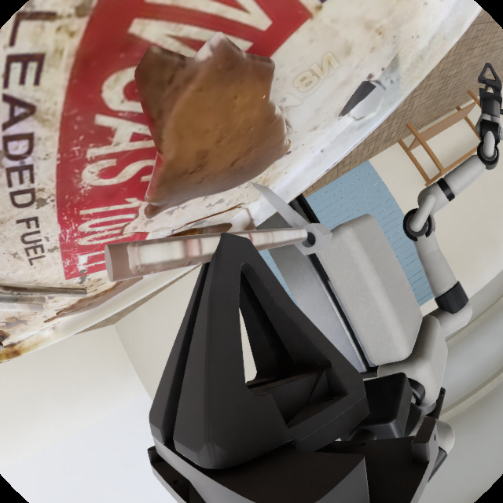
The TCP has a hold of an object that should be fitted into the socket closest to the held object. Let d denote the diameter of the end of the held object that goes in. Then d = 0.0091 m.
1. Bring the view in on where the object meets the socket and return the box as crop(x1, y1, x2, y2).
crop(260, 190, 360, 290)
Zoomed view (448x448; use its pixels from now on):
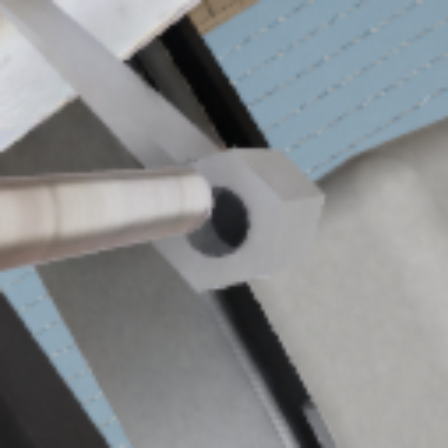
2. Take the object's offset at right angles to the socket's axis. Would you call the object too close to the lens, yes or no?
No
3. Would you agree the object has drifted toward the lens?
No
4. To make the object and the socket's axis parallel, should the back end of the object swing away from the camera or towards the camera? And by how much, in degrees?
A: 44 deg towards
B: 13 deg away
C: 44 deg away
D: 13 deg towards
D
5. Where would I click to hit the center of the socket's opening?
(215, 221)
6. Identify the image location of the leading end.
(187, 199)
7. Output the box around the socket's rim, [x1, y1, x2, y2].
[181, 185, 249, 257]
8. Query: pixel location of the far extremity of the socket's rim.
(181, 226)
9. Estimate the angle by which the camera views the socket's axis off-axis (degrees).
17 deg
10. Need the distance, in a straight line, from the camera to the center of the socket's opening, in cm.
14.6 cm
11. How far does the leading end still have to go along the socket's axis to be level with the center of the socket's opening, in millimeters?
4.5 mm
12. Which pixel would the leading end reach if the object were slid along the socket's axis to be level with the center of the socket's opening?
(197, 197)
